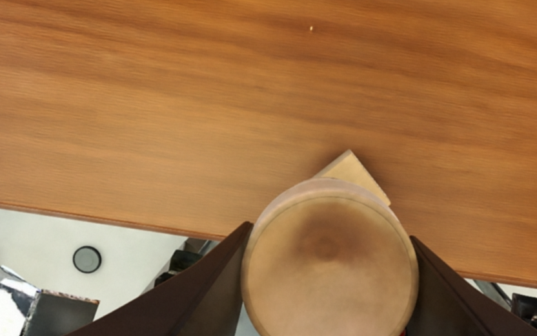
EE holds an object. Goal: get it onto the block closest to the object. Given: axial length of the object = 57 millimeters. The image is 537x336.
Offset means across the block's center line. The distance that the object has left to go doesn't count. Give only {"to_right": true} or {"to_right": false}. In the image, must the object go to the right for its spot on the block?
{"to_right": true}

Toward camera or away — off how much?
6.3 mm away from the camera.

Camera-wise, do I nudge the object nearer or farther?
nearer

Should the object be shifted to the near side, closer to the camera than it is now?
Yes

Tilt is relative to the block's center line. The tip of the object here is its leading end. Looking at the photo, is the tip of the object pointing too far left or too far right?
It's pointing too far left.

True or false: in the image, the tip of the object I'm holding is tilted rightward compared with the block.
False

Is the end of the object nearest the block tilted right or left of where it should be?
left

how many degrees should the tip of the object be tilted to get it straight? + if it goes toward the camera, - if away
+5°

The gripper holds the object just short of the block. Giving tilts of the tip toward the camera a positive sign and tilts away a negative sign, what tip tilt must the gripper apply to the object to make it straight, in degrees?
+5°

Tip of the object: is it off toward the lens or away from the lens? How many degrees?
Away from the lens, 5°
